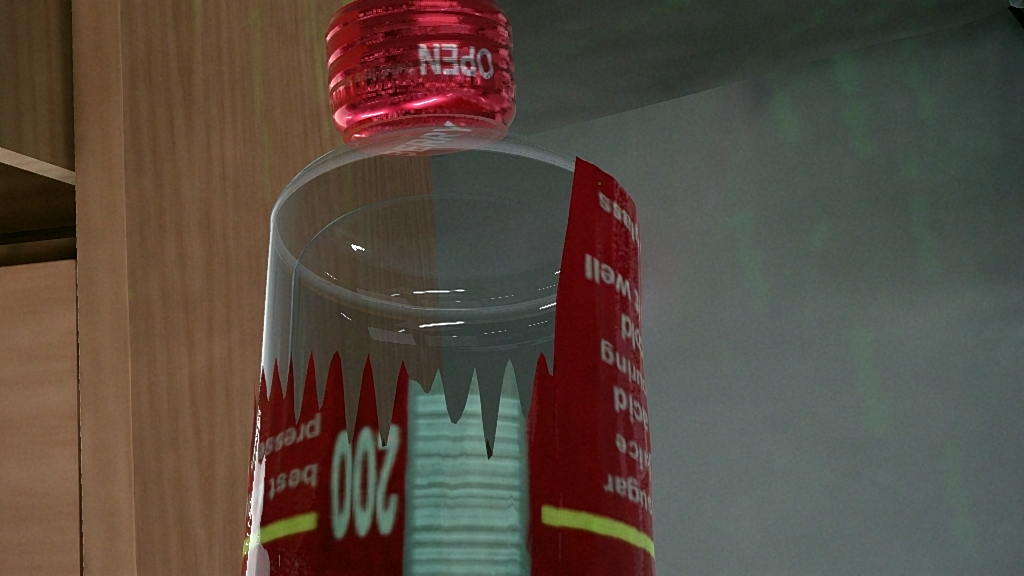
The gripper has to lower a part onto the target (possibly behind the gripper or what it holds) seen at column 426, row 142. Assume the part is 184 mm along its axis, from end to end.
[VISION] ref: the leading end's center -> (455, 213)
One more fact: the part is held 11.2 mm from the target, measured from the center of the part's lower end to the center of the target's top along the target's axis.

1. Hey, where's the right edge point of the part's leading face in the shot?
(621, 214)

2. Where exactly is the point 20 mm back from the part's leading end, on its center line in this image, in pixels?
(453, 336)

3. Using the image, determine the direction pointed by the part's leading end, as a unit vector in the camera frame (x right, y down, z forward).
[-0.01, -0.90, 0.44]

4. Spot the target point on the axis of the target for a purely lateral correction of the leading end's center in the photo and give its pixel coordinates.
(430, 215)

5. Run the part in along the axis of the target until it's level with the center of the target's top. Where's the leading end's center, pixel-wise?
(450, 140)

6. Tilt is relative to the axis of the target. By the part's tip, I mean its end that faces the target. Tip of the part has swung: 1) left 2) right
2

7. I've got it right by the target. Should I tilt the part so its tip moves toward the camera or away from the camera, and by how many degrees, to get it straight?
Tip toward the camera, 20°

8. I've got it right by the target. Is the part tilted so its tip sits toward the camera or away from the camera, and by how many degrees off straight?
Tip away from the camera, 20°
